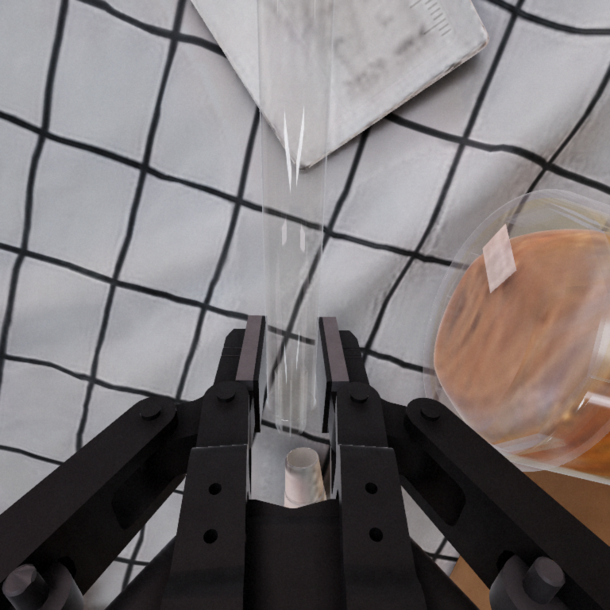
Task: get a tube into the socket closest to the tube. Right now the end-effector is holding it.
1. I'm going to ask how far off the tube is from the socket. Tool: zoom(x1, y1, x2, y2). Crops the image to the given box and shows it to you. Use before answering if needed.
zoom(190, 310, 410, 530)
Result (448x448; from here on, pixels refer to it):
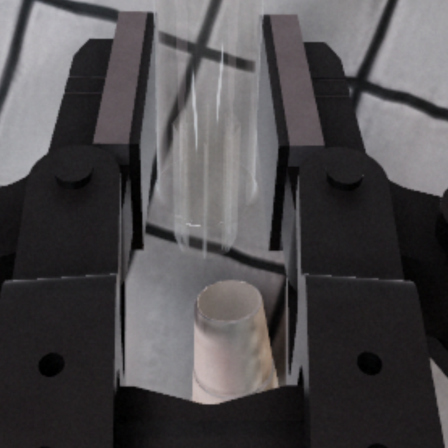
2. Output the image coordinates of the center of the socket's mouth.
(228,300)
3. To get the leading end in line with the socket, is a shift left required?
No
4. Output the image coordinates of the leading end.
(205,235)
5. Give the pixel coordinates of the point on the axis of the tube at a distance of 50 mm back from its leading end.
(207,31)
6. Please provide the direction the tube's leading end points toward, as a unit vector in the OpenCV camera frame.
[-0.03, 0.88, 0.48]
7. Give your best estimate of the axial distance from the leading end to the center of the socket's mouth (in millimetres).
18.4 mm
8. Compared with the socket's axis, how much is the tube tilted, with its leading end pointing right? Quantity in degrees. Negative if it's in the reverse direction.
-4
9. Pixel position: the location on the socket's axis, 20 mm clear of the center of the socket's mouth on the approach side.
(221,220)
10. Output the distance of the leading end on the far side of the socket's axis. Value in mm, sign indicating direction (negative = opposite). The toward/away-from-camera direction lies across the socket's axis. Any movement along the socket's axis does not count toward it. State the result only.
-2.5
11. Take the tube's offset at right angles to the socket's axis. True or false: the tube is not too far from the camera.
True
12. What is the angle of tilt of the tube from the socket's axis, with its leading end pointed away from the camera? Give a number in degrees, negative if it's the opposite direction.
13
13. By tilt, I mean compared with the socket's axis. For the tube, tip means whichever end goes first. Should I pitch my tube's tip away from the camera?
No.
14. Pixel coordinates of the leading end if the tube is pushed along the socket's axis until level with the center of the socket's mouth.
(212,309)
